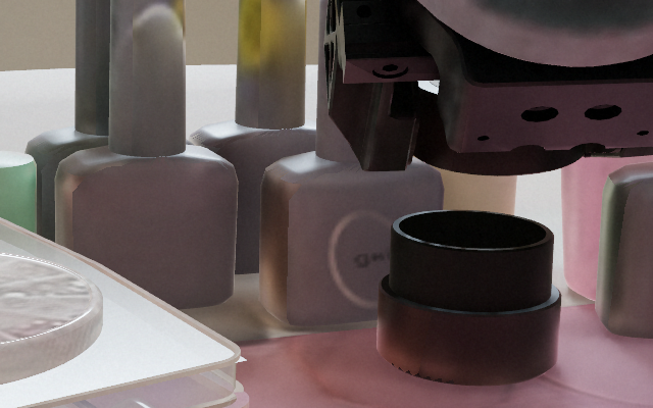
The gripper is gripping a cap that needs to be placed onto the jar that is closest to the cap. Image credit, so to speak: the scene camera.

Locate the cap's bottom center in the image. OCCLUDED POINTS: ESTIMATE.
(496, 148)
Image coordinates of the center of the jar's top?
(472, 228)
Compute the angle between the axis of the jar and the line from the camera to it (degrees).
75
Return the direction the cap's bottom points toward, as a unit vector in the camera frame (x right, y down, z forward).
[0.02, 0.94, 0.34]
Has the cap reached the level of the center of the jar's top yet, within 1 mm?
no
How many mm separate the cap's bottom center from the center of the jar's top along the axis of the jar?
12.3 mm
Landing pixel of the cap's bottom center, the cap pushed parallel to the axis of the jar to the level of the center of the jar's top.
(493, 205)
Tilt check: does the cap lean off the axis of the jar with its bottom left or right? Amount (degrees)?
3° right
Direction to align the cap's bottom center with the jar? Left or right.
left
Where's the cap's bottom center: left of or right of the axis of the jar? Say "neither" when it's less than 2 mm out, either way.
right
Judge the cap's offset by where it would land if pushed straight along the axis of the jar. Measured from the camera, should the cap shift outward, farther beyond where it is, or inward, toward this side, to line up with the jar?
Inward
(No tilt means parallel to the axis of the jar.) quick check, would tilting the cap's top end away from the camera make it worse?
no
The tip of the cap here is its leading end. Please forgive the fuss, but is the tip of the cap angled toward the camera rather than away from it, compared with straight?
No
